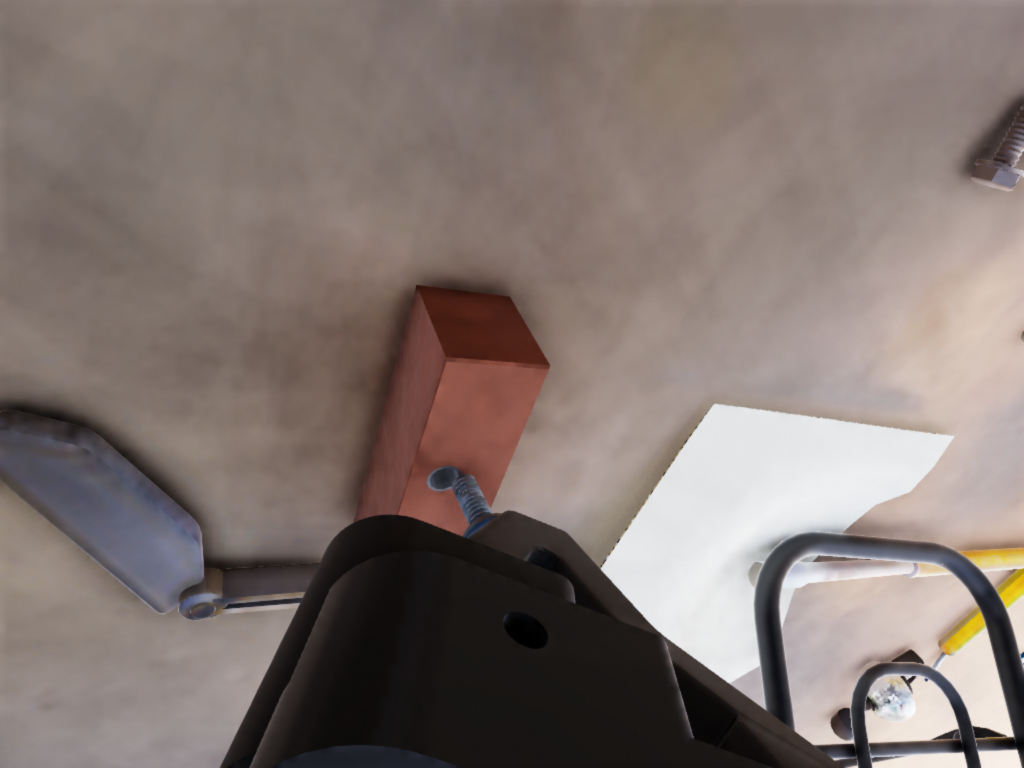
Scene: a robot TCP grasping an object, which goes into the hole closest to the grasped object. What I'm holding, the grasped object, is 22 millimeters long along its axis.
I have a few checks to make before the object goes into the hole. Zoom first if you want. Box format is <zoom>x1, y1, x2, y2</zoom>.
<zoom>400, 440, 520, 560</zoom>
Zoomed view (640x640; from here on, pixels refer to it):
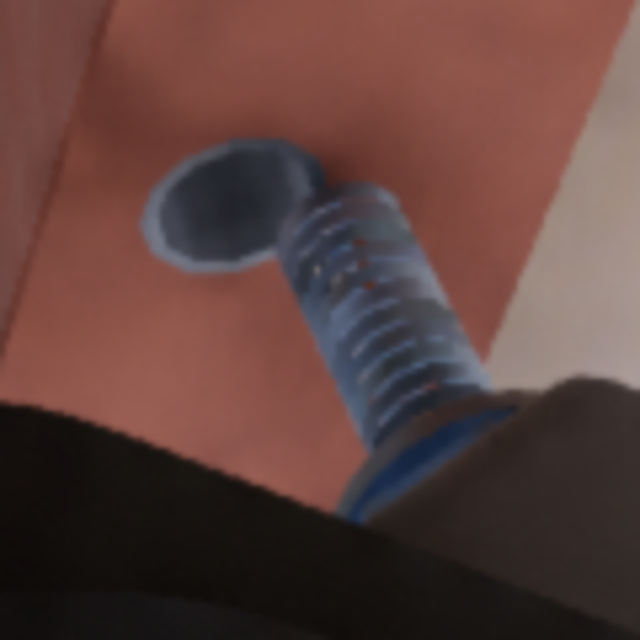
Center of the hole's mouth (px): x=235, y=206
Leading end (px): x=339, y=235
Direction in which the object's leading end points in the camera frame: [-0.36, -0.50, 0.79]
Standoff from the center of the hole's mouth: 2.1 mm
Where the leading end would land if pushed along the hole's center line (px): x=327, y=200

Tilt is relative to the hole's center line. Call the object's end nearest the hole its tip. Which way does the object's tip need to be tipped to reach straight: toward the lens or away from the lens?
Toward the lens, by 6°.

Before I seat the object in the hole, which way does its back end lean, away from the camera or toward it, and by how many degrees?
Toward the camera, by 6 degrees.

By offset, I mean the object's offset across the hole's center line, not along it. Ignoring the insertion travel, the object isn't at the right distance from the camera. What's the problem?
It's too far from the camera.

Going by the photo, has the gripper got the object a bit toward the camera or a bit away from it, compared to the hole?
A bit away from the camera, 1.6 mm.

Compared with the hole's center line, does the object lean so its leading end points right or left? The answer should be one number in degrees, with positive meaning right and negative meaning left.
-4
